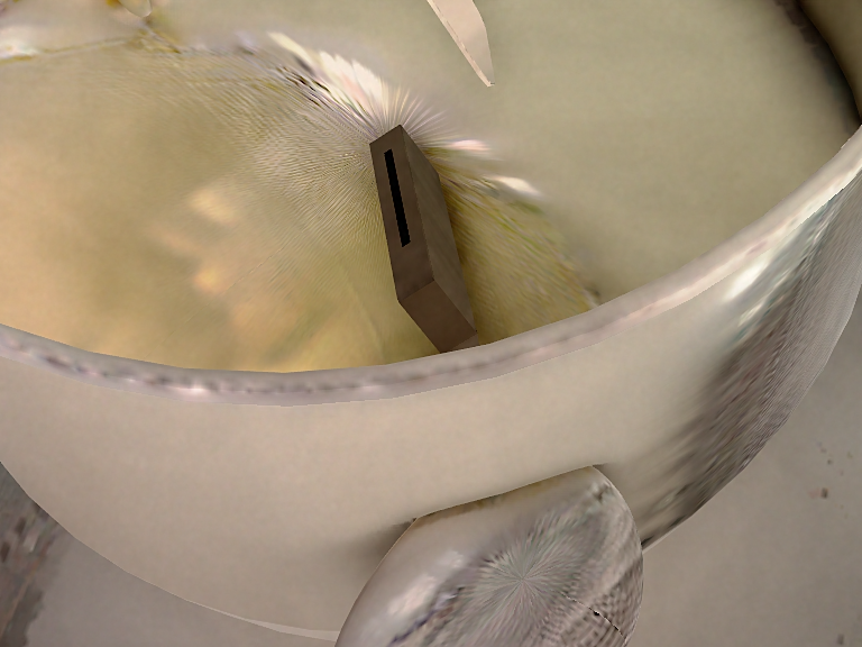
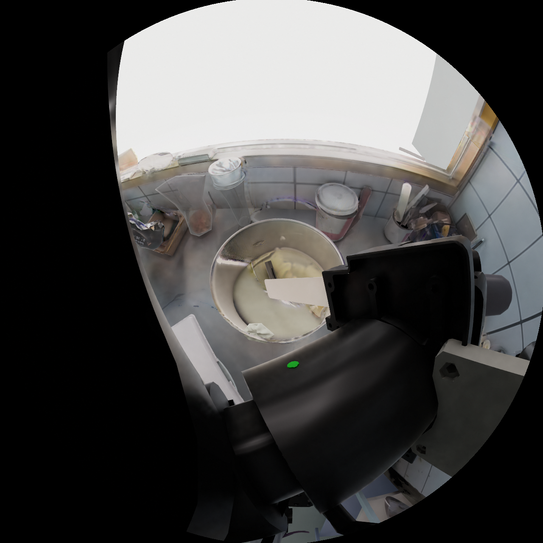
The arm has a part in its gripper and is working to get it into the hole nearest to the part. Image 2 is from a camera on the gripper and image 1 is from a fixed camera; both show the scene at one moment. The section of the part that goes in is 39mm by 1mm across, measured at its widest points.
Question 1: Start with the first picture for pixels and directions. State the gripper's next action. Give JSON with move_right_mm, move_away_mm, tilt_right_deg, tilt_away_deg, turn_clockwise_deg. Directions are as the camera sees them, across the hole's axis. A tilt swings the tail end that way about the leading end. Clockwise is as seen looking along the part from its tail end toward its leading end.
{"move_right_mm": -32.4, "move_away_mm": -9.1, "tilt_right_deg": -2, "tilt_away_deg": -2, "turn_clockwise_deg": -3}
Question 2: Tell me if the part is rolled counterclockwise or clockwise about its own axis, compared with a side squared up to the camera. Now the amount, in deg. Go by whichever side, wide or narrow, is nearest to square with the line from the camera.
Clockwise, 9.9°
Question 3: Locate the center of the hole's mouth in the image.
(396, 195)
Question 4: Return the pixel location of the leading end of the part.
(489, 56)
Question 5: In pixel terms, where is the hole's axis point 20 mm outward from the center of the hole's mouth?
(341, 125)
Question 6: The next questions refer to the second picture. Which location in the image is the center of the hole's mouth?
(274, 277)
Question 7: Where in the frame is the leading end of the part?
(266, 288)
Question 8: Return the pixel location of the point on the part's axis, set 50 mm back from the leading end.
(278, 289)
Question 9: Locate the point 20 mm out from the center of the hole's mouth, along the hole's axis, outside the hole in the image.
(279, 276)
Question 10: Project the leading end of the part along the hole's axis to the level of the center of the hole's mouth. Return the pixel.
(264, 288)
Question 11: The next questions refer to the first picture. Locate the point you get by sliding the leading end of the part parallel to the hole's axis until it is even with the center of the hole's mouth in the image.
(509, 85)
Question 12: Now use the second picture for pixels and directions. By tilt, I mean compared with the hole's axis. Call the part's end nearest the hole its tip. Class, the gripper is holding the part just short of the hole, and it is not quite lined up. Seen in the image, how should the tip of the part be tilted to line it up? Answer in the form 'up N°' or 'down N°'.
down 2.6°
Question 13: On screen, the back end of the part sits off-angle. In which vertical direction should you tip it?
Up
